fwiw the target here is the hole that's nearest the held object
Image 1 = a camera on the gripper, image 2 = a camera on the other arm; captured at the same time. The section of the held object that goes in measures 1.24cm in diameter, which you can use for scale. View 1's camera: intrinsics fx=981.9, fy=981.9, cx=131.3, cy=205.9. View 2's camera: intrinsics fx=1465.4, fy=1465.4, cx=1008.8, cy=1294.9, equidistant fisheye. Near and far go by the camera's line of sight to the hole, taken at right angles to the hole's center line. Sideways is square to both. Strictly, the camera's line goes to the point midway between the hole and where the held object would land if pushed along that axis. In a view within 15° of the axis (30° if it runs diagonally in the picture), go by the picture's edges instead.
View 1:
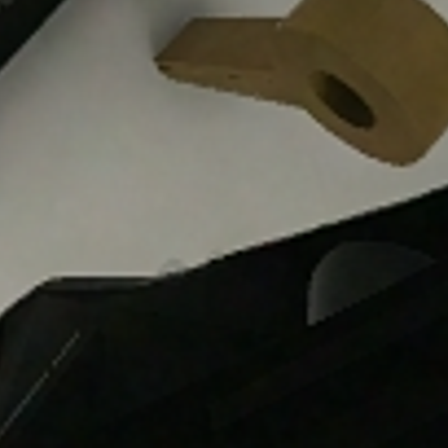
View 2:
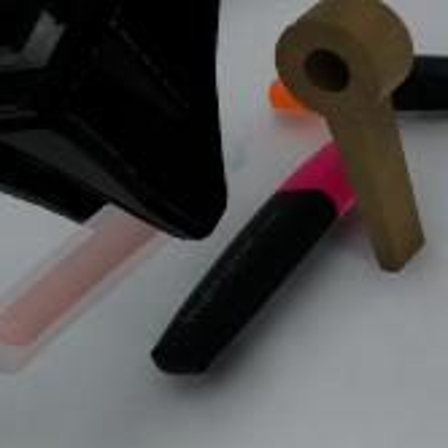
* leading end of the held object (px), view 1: (225,251)
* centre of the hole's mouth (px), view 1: (341,100)
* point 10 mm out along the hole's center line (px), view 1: (305,141)
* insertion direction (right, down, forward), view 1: [0.67, -0.73, 0.15]
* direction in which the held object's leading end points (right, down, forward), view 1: [0.68, -0.69, 0.26]
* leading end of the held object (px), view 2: (249,134)
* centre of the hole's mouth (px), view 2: (326,70)
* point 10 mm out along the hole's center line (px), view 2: (304,90)
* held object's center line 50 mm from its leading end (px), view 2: (107,245)
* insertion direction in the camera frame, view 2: [0.32, -0.92, 0.23]
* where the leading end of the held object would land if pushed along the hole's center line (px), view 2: (328,63)
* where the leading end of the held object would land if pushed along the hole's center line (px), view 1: (354,106)

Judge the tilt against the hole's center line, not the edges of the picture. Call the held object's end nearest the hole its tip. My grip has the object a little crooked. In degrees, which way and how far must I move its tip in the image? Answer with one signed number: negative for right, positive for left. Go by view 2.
7°

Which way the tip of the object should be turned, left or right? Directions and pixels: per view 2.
It should be turned to the left.
